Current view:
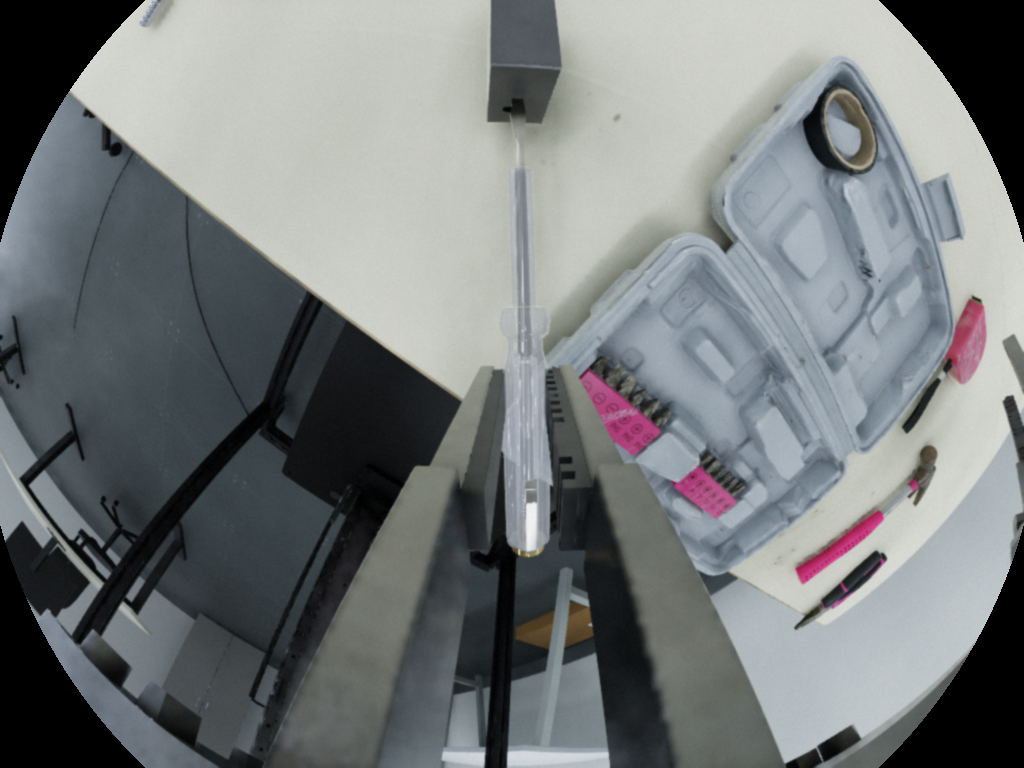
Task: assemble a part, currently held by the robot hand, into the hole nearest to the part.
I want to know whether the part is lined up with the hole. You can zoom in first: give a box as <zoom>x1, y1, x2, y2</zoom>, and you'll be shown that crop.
<zoom>450, 60, 580, 190</zoom>
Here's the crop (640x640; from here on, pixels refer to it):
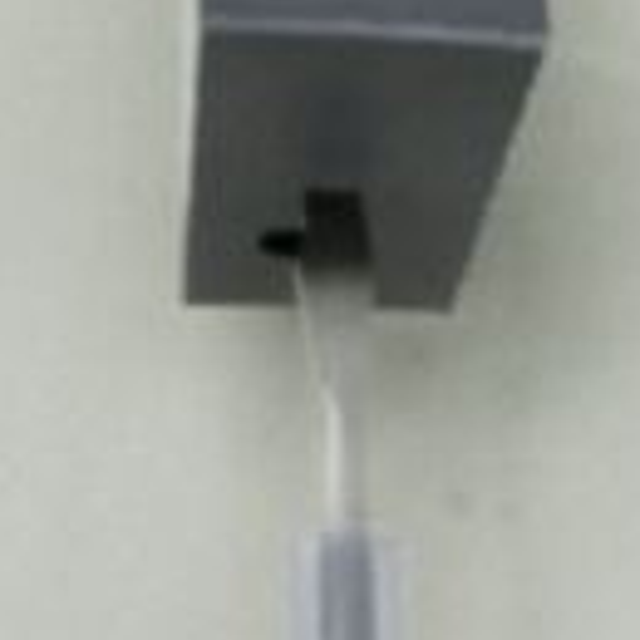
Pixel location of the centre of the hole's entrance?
[302, 243]
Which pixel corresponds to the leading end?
[332, 192]
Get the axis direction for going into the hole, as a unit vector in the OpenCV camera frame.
[-0.02, -0.98, -0.18]
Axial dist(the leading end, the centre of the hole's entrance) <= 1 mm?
yes
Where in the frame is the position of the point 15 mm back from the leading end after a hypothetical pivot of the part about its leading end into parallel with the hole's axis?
[338, 409]
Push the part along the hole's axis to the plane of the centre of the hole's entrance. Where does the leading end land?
[331, 183]
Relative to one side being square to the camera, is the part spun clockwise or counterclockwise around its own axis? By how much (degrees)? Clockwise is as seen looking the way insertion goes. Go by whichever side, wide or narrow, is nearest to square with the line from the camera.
Unclear from this view: somewhere between 12 degrees clockwise and 19 degrees counterclockwise. A closer look or another angle would help.
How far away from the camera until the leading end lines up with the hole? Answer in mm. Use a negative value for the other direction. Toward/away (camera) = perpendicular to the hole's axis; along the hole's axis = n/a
6.9
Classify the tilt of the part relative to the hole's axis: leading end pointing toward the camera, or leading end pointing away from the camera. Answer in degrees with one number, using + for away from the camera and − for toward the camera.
-2
